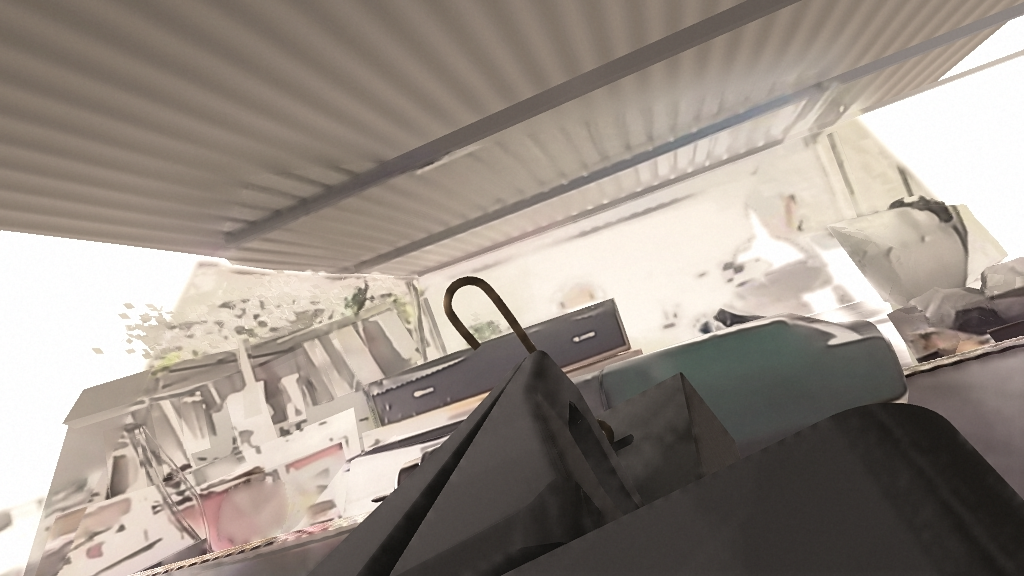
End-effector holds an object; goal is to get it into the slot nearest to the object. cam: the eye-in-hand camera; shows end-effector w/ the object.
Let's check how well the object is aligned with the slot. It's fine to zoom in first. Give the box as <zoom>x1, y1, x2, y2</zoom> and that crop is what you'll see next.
<zoom>560, 400, 670, 510</zoom>
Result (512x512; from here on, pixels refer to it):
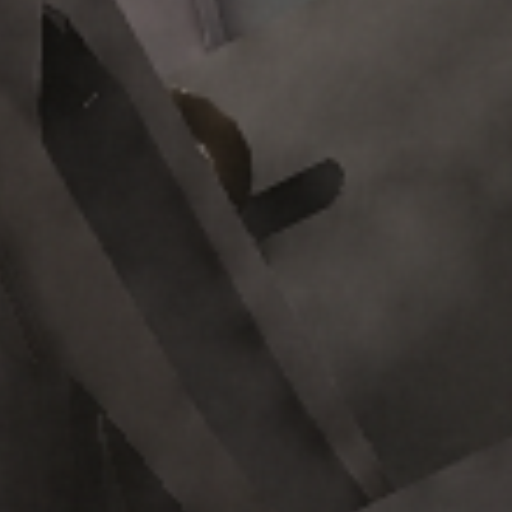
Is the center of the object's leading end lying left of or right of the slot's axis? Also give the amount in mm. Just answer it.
Left, 2.1 mm
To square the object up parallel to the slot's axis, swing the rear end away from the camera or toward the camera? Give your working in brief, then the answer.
Leading end at (218, 241)
10 mm back along its center line: (93, 78)
If it were straight, that would be at (94, 98)
The difference has a component of 19.5 px away from the camera
At about 10.72 px/mm, that's 19.5 / 10.72 = 1.8 mm
Its rear end leans asin(1.8 / 10) = 10° that way, so its leading end points toward the camera
Answer: Toward
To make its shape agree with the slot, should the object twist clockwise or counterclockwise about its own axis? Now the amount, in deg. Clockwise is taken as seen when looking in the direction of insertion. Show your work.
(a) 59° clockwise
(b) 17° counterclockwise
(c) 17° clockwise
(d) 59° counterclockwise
Across its leading end, its midline runs from (165, 279) to (271, 202)
Matched to the slot, that would run from (164, 269) to (272, 212)
So it's rolled about 17° counterclockwise
Answer: c
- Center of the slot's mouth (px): (256, 217)
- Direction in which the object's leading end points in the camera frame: [0.61, 0.79, 0.08]
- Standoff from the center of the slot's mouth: 0.4 mm
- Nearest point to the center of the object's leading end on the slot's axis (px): (251, 211)
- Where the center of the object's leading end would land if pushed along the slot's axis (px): (223, 246)
